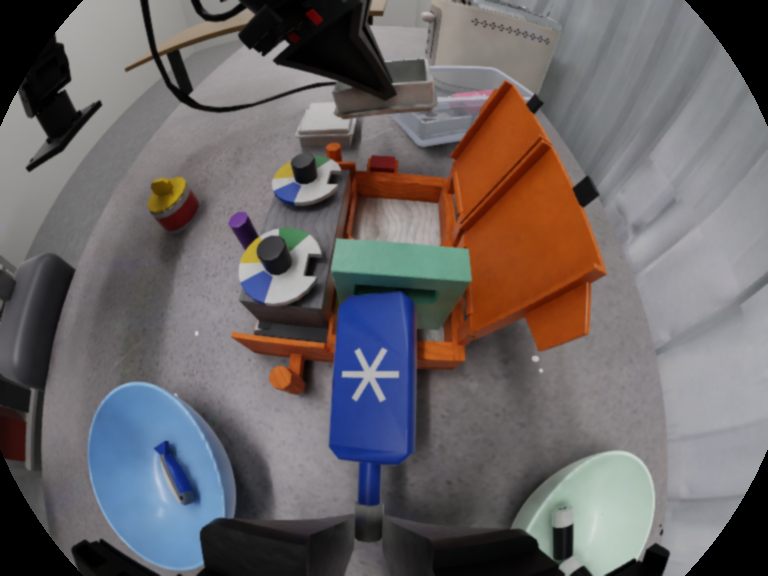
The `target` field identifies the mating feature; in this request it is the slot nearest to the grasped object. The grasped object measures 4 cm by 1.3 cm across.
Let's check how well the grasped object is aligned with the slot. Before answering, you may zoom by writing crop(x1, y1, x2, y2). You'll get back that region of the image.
crop(200, 180, 580, 560)
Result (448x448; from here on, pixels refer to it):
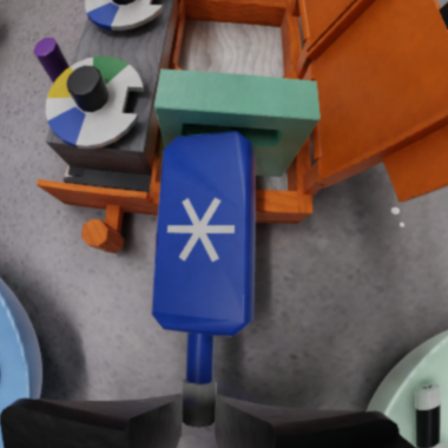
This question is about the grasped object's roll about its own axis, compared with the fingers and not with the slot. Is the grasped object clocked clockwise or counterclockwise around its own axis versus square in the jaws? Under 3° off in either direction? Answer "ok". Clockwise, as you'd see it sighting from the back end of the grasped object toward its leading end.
counterclockwise
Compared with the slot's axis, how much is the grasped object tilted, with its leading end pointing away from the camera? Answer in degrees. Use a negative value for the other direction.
-1
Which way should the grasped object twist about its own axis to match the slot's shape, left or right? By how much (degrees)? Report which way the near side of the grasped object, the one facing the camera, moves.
right, 19°
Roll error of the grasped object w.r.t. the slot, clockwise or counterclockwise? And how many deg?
counterclockwise, 19°
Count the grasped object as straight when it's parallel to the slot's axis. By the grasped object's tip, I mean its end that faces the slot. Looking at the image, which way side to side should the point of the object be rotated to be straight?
Right
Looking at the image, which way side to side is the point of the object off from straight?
Left
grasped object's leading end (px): [209, 137]
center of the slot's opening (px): [230, 135]
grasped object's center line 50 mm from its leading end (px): [204, 250]
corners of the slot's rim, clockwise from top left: [178, 122], [284, 130], [276, 147], [181, 140]
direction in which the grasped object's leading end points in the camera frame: [0.03, -0.91, 0.42]
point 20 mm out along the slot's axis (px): [228, 178]
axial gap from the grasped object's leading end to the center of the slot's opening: 1.3 mm
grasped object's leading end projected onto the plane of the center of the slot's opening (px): [209, 134]
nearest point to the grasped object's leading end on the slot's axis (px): [230, 138]
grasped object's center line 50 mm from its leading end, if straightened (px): [200, 250]
